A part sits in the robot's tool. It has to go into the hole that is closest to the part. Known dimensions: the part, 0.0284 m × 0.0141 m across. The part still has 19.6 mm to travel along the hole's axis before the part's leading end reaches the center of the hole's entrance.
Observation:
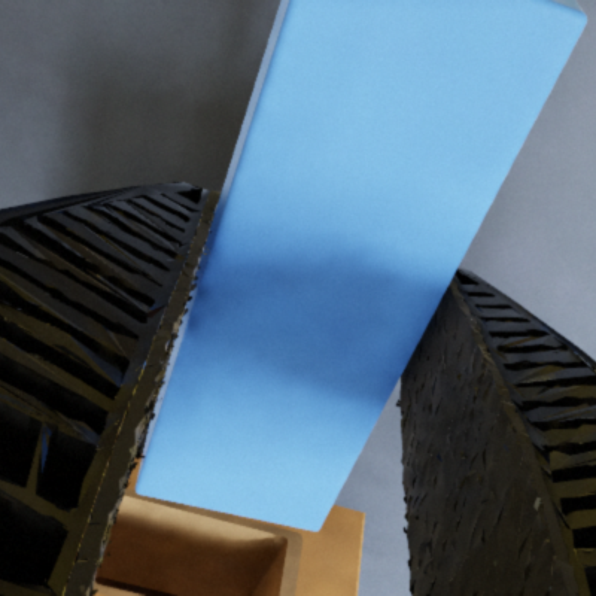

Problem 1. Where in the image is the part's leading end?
[232, 479]
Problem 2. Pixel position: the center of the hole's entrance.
[196, 559]
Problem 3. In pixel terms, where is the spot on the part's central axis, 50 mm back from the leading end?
[339, 217]
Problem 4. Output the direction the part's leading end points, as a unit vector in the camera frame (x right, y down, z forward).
[-0.33, 0.76, 0.56]
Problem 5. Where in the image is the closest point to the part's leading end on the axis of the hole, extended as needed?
[222, 507]
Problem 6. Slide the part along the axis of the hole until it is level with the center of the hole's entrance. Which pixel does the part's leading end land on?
[205, 532]
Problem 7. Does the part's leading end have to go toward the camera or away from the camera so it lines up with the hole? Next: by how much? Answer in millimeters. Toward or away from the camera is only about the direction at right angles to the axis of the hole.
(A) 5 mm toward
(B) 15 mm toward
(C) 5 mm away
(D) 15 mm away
A
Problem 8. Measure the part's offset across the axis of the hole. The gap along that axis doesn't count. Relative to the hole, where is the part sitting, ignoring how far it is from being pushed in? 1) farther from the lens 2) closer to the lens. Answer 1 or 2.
1
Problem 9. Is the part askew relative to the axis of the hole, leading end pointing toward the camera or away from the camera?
toward
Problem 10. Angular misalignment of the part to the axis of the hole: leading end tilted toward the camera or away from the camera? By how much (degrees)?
toward, 12°
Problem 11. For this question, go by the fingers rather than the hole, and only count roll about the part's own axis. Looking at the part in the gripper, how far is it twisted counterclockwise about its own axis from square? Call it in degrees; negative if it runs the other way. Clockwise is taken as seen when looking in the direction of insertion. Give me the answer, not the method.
1
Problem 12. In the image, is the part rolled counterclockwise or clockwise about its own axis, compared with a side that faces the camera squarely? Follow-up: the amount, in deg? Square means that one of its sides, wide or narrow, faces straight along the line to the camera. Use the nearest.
counterclockwise, 12°
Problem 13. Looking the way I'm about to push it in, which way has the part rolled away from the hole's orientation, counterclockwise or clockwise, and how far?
Counterclockwise, 3°.
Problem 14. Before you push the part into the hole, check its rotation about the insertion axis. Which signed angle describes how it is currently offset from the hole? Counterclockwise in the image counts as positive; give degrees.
+3°
